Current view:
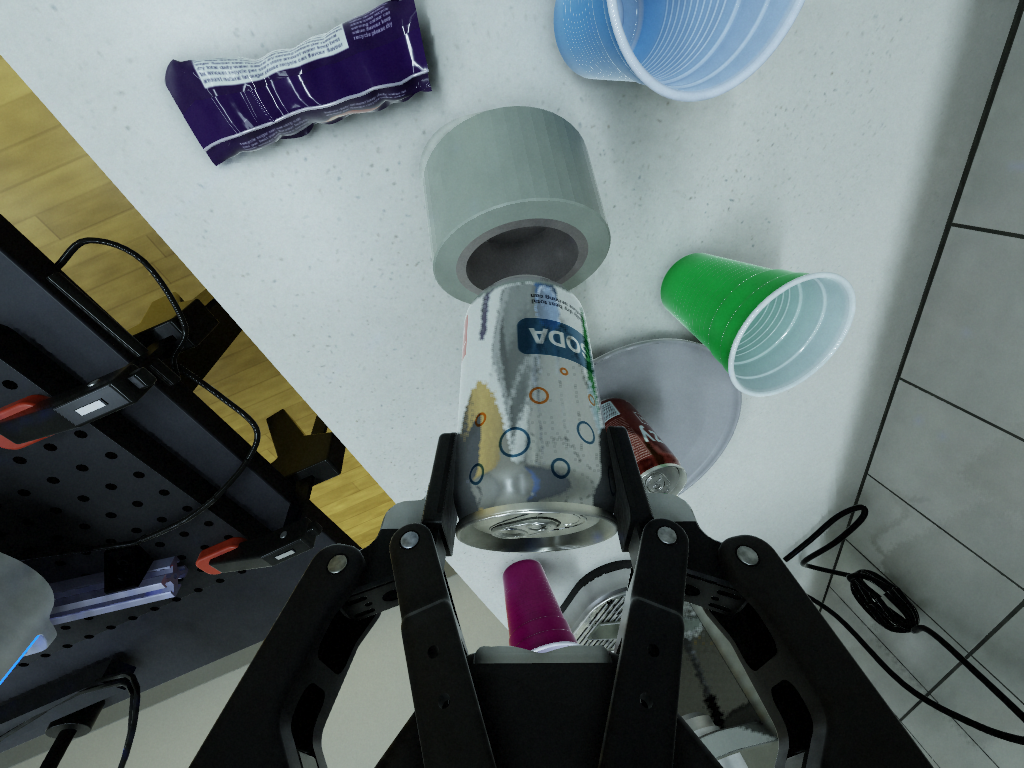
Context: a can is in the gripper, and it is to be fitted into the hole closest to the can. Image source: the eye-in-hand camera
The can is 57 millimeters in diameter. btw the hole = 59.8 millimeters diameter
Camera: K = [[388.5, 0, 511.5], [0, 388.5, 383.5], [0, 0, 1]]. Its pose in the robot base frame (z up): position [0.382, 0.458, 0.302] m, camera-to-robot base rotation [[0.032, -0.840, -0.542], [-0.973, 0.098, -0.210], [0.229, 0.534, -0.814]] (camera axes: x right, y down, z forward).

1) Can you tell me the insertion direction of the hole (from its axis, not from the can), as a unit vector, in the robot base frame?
[0.64, 0.00, -0.77]
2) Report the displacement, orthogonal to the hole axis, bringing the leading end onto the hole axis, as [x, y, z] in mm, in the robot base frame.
[-4.9, -5.8, -4.1]
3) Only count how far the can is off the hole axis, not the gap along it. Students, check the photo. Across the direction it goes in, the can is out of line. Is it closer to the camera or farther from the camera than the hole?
Closer
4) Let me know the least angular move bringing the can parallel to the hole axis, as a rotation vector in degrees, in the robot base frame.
[8, -16, 7]
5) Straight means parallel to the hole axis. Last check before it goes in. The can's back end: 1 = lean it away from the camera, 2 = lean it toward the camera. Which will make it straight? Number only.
1
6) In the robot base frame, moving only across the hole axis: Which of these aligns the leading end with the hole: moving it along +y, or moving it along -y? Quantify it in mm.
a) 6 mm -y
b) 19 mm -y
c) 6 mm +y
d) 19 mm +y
a
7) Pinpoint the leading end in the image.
(523, 311)
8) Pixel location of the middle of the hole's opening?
(522, 265)
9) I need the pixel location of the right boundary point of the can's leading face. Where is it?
(571, 304)
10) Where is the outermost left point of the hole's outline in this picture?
(467, 276)
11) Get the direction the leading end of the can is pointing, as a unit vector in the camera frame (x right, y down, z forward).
[-0.02, -0.82, 0.57]
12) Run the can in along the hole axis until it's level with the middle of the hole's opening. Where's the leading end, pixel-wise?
(513, 258)
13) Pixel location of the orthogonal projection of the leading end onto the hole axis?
(532, 316)
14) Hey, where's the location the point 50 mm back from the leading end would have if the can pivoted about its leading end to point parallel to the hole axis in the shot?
(542, 409)
